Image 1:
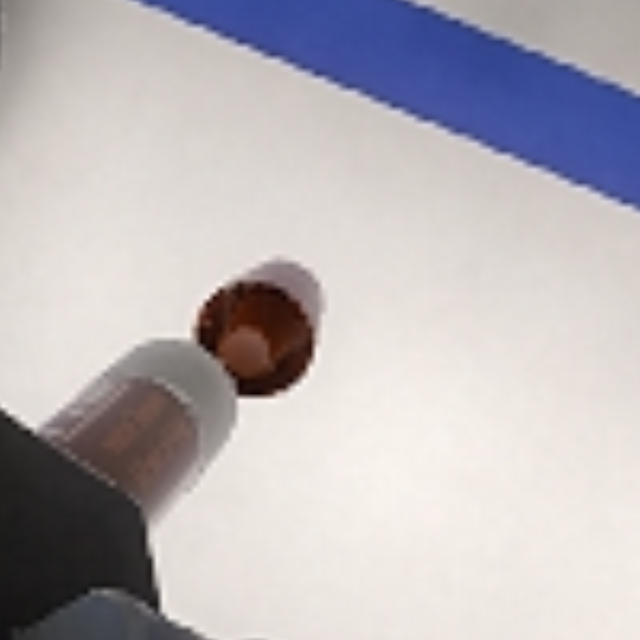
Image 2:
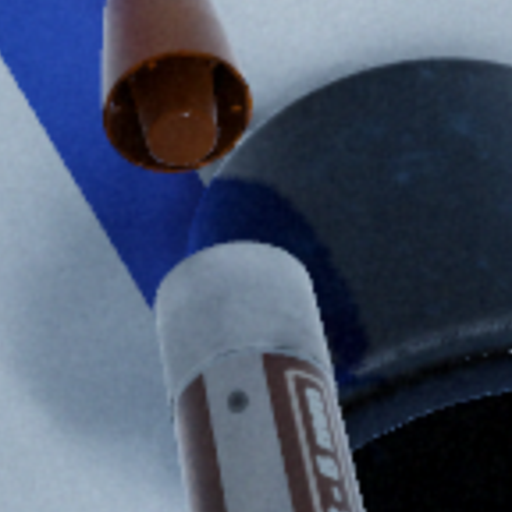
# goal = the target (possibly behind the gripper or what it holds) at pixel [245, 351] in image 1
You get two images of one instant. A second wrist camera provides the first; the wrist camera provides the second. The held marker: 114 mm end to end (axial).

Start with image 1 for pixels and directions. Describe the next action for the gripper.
Shift the held marker 4.5 mm to the right. Then push it straight on.
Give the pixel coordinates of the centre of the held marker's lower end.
(172, 402)
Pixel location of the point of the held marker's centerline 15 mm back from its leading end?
(137, 439)
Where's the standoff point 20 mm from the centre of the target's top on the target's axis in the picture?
(215, 395)
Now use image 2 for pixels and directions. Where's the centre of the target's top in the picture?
(182, 141)
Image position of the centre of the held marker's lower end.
(232, 298)
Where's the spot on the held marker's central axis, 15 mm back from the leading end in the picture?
(251, 394)
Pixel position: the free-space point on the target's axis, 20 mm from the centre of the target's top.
(202, 246)
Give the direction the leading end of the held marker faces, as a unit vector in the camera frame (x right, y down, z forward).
[-0.06, -0.74, 0.67]
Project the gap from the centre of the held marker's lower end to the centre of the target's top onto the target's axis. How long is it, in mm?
25.4 mm
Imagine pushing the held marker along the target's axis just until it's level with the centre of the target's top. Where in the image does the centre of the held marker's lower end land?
(205, 162)
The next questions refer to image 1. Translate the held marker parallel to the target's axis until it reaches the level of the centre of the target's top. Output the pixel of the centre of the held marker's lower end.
(216, 347)
